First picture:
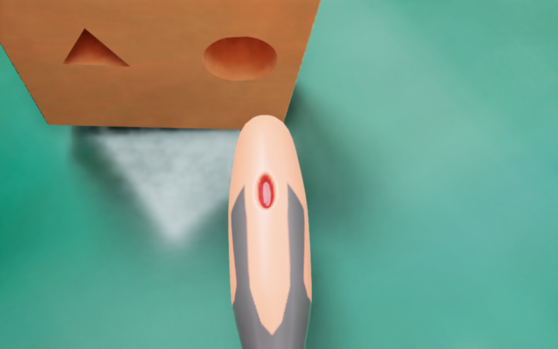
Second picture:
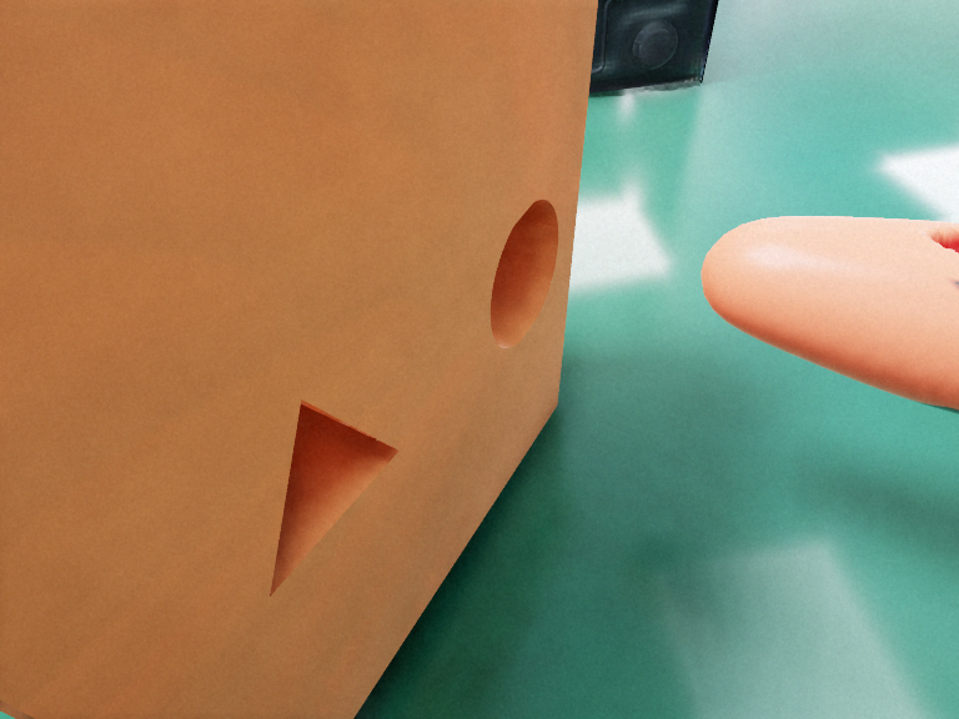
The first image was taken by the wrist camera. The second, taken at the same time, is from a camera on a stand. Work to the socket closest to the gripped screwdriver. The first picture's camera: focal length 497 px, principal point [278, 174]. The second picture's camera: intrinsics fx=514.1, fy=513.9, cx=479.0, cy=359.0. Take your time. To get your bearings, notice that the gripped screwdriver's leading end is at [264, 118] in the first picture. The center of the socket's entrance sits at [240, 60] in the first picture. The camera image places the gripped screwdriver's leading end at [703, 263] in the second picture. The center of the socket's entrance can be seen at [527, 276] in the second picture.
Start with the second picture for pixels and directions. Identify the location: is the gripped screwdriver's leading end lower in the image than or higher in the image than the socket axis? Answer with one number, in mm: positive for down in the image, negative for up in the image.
-9
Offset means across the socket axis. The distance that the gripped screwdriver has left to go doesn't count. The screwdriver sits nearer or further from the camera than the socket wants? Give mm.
Further, 3 mm.
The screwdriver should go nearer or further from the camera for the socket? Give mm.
Nearer, 3 mm.
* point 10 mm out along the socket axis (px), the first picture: [240, 83]
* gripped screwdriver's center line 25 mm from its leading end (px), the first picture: [267, 187]
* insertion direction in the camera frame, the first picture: [-0.05, -0.92, 0.39]
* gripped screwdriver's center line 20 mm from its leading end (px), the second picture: [846, 294]
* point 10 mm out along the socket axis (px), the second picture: [578, 290]
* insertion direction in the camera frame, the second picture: [-0.86, -0.31, 0.40]
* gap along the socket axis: 28 mm
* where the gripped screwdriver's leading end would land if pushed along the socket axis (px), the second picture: [545, 227]
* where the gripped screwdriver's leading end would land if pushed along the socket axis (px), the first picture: [261, 49]
